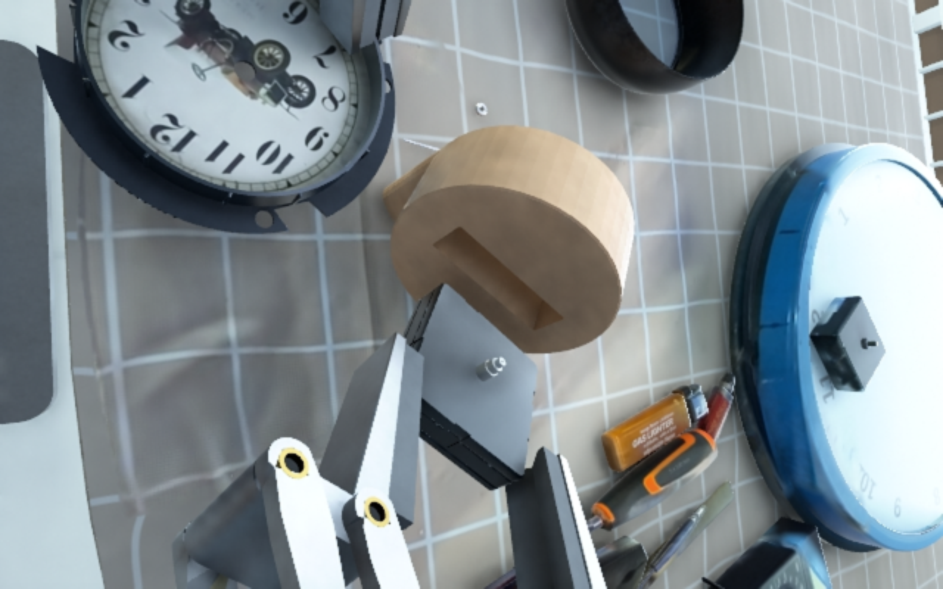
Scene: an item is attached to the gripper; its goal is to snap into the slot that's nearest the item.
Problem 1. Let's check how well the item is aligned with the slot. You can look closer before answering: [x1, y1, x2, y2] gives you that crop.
[320, 110, 710, 500]
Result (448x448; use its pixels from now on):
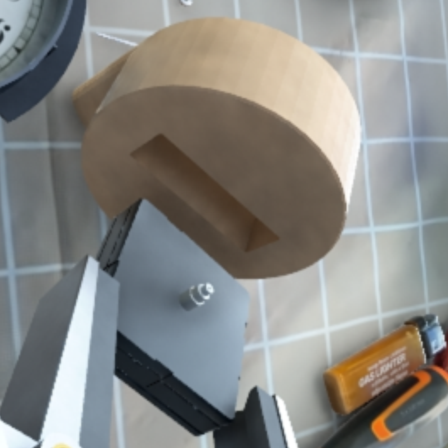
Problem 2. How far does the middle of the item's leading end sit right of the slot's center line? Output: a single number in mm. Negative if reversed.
0.0
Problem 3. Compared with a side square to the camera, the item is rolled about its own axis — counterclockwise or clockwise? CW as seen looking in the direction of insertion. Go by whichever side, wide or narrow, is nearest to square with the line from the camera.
clockwise
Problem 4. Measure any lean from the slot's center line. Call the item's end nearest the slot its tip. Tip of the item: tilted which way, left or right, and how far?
4° to the left
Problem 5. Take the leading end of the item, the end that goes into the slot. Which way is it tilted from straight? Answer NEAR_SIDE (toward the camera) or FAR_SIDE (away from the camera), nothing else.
FAR_SIDE
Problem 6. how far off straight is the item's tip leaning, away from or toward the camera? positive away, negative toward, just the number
+14°
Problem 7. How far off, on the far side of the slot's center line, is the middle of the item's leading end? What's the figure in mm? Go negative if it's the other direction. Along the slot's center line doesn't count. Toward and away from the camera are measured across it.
17.0
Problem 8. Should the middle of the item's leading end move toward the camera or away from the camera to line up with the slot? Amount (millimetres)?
toward, 17.0 mm
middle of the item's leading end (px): (184, 255)
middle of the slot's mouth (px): (206, 197)
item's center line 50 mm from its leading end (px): (154, 365)
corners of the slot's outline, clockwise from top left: (128, 154), (160, 132), (281, 238), (245, 253)
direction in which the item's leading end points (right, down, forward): [0.19, -0.60, 0.78]
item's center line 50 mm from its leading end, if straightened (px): (136, 381)
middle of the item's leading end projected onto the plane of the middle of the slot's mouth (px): (195, 224)
